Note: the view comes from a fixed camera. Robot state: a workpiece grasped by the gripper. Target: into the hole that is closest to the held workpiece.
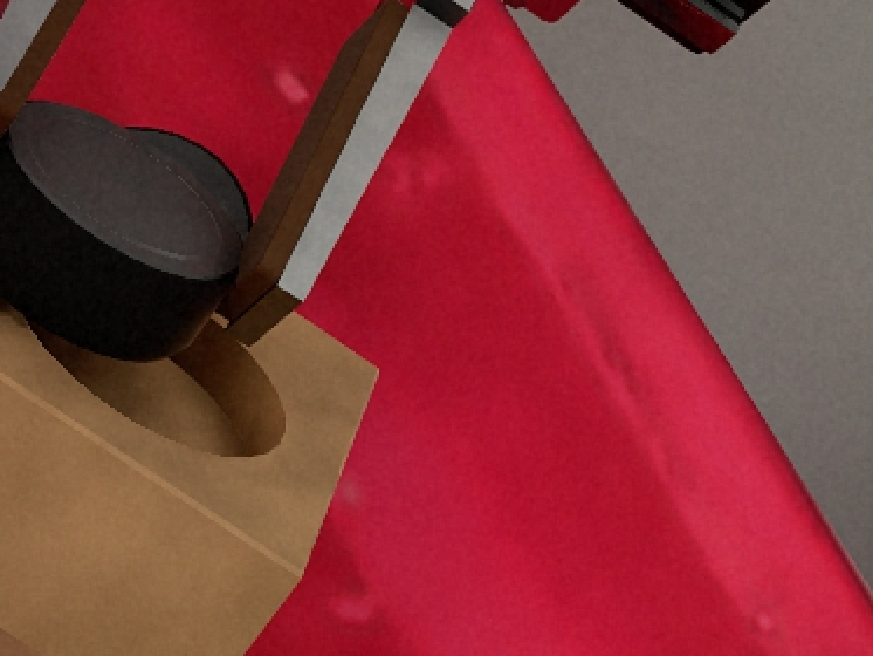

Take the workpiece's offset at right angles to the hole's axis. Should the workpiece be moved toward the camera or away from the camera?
toward the camera

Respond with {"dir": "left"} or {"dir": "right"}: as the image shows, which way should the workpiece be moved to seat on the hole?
{"dir": "right"}

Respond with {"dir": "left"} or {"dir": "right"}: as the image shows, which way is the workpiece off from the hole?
{"dir": "left"}
